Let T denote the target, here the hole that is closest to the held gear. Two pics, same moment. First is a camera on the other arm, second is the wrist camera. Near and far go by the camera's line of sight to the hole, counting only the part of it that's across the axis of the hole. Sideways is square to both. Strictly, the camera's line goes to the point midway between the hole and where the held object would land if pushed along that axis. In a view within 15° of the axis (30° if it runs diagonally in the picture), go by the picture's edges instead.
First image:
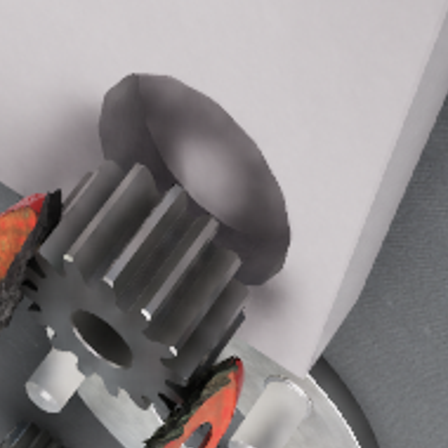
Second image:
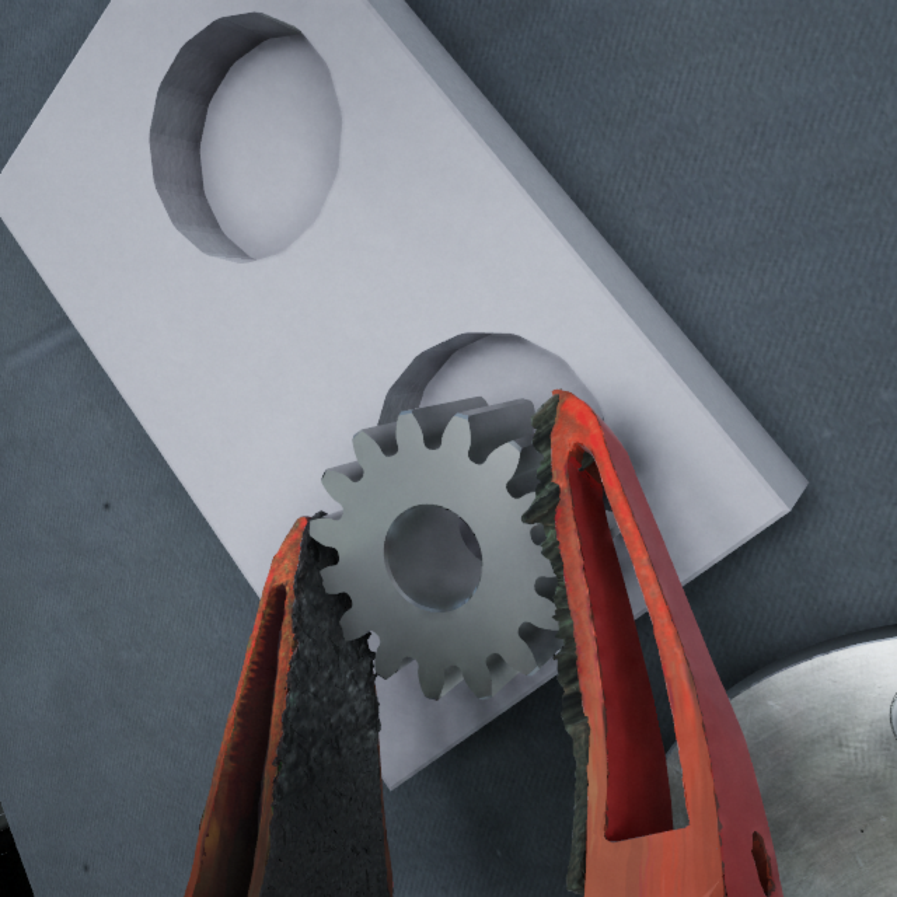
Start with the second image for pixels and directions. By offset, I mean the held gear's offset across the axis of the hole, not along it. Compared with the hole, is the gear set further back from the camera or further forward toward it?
Further forward
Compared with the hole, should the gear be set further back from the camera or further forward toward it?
Further back
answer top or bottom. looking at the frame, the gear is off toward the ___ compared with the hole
bottom
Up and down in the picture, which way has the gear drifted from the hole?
Down
